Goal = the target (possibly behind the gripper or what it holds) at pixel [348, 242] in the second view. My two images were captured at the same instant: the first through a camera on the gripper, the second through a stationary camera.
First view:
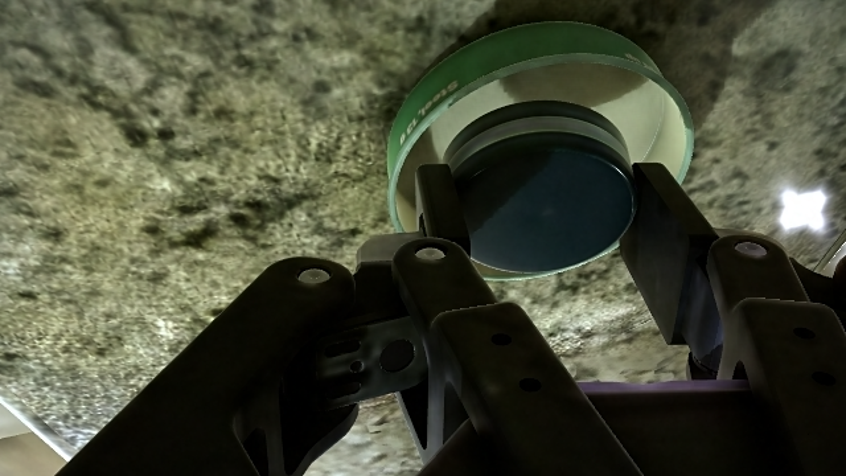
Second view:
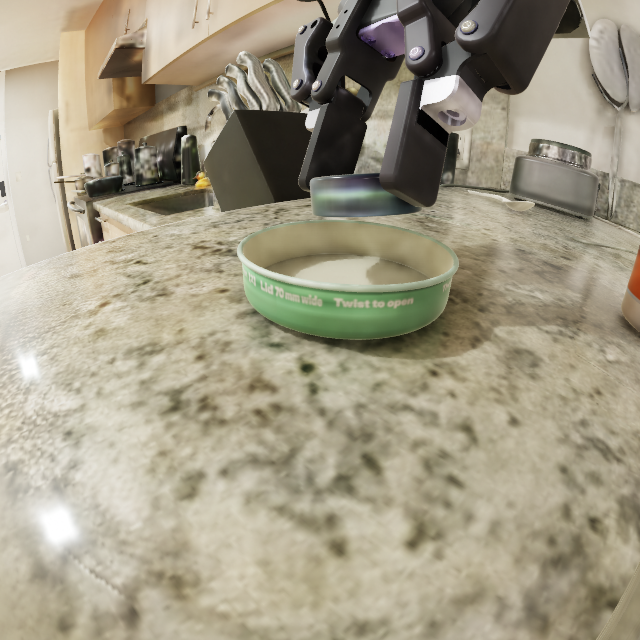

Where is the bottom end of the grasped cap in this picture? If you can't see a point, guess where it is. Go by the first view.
(533,170)

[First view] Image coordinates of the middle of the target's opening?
(542,185)

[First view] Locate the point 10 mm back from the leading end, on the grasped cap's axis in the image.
(537,204)

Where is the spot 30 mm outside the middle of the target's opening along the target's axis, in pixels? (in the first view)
(577,285)

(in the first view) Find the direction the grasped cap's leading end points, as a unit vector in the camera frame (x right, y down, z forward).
[-0.01, -0.77, 0.64]

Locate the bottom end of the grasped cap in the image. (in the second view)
(367,211)

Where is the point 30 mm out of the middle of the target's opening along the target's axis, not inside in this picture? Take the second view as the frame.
(353,152)

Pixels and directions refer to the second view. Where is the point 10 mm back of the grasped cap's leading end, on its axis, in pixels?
(365,184)

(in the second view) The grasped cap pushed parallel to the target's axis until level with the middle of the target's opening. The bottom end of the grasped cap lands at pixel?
(366,233)

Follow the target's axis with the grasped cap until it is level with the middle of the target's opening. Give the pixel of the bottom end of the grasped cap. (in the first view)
(523,143)

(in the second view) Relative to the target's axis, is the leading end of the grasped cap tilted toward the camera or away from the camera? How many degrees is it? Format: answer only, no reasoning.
toward, 5°

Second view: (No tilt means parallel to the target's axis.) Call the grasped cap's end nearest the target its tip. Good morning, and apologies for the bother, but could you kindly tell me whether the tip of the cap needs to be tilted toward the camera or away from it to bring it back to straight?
Away

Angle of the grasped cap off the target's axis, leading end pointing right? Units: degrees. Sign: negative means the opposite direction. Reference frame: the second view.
7

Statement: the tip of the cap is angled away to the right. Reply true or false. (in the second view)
true

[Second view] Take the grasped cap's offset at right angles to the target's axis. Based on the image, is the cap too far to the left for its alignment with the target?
No

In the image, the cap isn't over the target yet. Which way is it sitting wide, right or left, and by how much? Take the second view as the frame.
Right, 5.9 mm

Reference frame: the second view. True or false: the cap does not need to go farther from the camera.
True

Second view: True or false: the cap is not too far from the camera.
False
